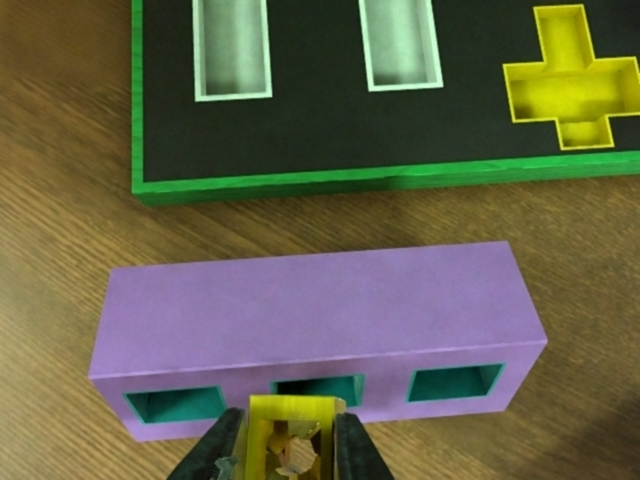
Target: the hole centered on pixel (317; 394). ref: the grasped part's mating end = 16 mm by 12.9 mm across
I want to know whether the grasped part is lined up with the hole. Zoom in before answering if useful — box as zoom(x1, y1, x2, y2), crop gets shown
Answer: zoom(130, 160, 450, 480)
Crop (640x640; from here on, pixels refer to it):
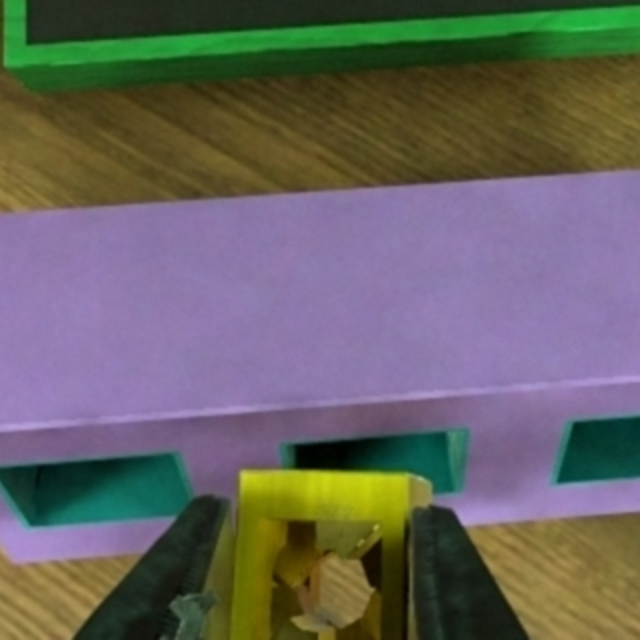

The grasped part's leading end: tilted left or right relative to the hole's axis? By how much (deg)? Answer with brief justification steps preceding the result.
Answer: Leading end at (339, 475)
10 mm back along its center line: (335, 587)
If it were straight, that would be at (345, 580)
The difference has a component of 11.7 px left
At about 10.9 px/mm, that's 11.7 / 10.9 = 1.1 mm
Its rear end leans asin(1.1 / 10) = 6° that way, so its leading end points right
Answer: right, 6 degrees

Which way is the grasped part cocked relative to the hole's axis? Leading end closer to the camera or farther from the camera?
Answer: closer

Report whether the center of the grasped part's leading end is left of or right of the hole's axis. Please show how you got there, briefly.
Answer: Leading end at (339, 475), hole at (375, 469)
Gap along the axis ≈ 8.3 mm
Pushed straight in, it lands at (334, 397)
Its miss has a component of 35.6 px left
Scale that way ≈ 9.25 px/mm
Offset = 35.6 / 9.25 = 3.8 mm
Answer: left

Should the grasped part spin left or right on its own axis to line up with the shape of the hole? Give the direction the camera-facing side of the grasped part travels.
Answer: right

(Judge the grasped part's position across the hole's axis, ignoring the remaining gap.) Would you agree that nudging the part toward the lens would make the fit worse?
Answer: Yes

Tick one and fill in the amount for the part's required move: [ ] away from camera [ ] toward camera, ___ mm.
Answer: Away from camera, 17.9 mm

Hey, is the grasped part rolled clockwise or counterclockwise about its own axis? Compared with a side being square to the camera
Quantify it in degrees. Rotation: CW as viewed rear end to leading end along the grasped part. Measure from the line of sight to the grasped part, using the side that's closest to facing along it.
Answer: counterclockwise, 14 degrees

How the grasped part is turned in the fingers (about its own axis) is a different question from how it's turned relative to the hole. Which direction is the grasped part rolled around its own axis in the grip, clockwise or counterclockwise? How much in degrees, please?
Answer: counterclockwise, 12 degrees

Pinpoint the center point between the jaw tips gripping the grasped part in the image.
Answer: (323, 555)

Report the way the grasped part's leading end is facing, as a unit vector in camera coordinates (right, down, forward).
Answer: [0.03, -0.94, 0.34]

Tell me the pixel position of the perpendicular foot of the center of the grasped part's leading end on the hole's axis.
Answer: (381, 541)

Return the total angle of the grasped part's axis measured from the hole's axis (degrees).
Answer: 21 degrees
